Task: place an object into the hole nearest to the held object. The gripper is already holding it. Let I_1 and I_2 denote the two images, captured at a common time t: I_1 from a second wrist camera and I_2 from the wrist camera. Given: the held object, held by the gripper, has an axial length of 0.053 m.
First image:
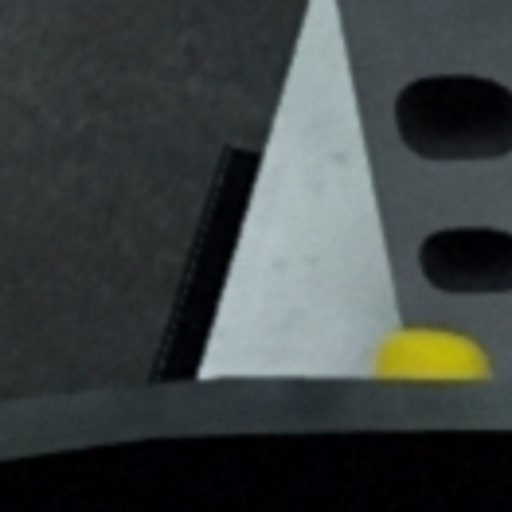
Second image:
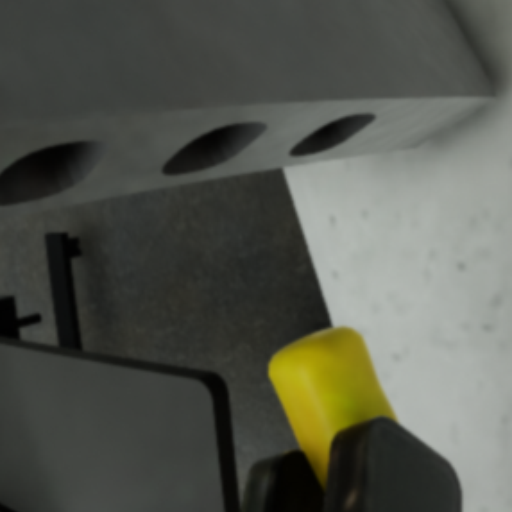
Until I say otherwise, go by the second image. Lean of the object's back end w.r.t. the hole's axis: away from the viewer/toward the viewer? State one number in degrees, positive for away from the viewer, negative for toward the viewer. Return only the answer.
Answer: 5
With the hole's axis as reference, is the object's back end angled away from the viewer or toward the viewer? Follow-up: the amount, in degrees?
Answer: away, 5°
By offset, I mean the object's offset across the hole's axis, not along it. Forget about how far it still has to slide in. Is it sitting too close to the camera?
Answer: No
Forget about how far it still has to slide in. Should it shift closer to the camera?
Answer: Yes
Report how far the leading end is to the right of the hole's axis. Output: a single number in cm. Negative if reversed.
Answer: 0.09
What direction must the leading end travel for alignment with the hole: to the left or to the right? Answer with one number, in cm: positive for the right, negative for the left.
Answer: -0.09
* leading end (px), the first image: [436, 348]
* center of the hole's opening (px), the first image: [457, 121]
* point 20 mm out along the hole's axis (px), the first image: [453, 259]
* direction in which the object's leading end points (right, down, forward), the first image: [0.10, -0.92, 0.38]
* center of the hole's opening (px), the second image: [214, 149]
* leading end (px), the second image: [307, 337]
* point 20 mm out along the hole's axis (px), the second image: [271, 275]
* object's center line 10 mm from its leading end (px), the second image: [335, 401]
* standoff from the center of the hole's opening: 2.97 cm
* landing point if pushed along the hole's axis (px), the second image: [223, 153]
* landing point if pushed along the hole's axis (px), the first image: [444, 140]
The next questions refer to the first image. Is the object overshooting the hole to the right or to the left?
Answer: left
